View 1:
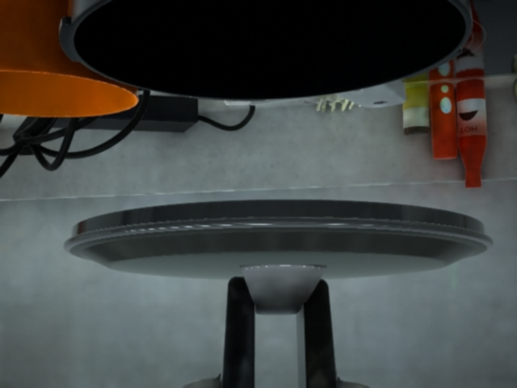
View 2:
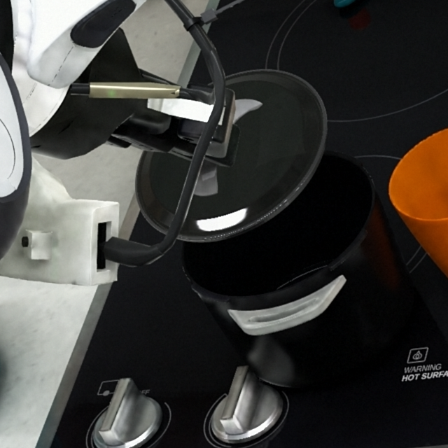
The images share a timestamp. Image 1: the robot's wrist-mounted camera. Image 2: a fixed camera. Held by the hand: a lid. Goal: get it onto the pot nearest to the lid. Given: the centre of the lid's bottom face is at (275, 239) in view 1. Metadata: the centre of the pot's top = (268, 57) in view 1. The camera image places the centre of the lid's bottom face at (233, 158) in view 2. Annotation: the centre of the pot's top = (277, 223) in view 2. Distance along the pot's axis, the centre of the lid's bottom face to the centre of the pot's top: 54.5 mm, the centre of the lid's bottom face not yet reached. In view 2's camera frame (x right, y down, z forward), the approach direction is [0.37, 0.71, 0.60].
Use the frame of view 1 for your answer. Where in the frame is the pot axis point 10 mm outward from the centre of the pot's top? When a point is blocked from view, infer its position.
(269, 89)

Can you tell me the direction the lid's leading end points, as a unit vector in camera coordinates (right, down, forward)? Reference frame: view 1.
[0.00, -0.98, 0.22]

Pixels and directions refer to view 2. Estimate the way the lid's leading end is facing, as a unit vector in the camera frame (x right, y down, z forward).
[0.42, 0.58, 0.70]

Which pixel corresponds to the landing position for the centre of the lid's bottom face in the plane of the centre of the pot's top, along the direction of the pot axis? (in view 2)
(271, 231)

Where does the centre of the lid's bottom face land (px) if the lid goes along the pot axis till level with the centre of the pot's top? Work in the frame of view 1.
(270, 50)

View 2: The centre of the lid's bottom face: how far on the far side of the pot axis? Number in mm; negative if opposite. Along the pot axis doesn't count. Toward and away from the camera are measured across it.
-4

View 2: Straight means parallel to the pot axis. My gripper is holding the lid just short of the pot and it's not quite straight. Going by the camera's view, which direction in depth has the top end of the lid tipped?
Toward the camera

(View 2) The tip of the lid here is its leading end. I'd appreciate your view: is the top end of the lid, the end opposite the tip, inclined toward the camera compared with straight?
Yes

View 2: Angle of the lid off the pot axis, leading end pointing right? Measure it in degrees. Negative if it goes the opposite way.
6

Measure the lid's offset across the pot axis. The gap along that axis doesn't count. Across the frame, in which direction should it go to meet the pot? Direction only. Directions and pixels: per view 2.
right

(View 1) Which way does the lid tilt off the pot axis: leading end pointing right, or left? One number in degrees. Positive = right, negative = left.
1

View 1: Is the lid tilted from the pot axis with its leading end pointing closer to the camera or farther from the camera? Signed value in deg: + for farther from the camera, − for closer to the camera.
10

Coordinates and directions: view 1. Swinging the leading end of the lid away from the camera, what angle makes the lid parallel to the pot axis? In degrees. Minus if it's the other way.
-10
